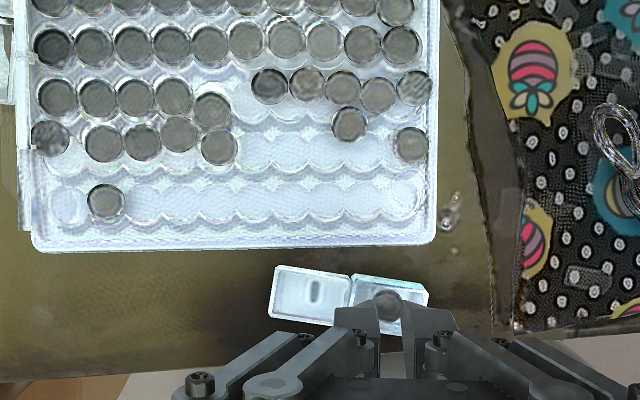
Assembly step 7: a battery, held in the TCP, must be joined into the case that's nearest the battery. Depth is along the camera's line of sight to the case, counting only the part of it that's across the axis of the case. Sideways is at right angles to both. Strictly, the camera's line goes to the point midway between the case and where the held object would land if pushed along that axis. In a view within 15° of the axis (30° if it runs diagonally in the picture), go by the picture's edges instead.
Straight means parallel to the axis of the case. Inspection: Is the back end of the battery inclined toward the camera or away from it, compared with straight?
The back end is inclined 8° toward the camera.
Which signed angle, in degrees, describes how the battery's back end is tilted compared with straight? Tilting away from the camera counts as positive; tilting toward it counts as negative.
-8°
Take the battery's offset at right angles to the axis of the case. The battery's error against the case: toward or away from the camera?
Toward
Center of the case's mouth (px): [387, 309]
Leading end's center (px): [386, 304]
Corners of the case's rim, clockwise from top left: [356, 283], [425, 293], [417, 335], [349, 324]
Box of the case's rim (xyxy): [349, 283, 425, 335]
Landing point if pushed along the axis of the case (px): [386, 303]
